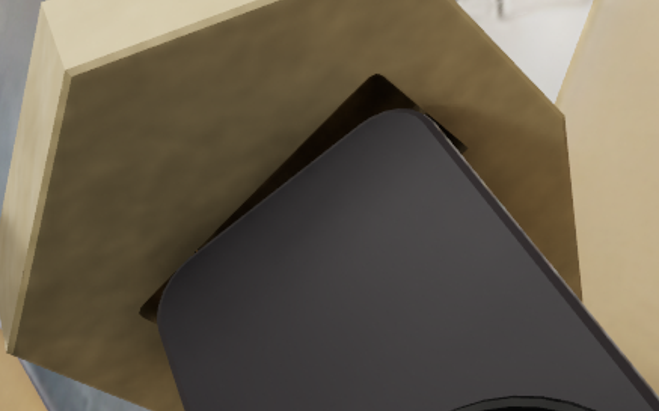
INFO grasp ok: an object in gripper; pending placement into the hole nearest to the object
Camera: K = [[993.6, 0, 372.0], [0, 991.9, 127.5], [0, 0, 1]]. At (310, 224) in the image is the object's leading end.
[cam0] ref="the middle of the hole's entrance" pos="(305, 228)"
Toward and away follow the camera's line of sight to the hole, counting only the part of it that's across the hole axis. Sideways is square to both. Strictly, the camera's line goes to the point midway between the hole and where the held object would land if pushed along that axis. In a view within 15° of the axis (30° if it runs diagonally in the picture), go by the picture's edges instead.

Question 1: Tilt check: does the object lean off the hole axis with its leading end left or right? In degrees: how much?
1° right
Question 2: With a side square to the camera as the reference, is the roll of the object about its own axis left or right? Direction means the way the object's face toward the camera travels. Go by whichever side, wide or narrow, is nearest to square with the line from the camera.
left
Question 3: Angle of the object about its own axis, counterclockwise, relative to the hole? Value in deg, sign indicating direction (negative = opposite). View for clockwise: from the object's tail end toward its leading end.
-8
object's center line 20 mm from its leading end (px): (364, 321)
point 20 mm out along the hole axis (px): (362, 325)
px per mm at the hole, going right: 7.2
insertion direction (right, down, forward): [-0.40, -0.53, 0.75]
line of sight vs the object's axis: 43°
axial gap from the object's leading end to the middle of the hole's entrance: 0.4 mm
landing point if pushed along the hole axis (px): (309, 223)
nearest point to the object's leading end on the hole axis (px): (306, 230)
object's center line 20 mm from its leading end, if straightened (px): (367, 321)
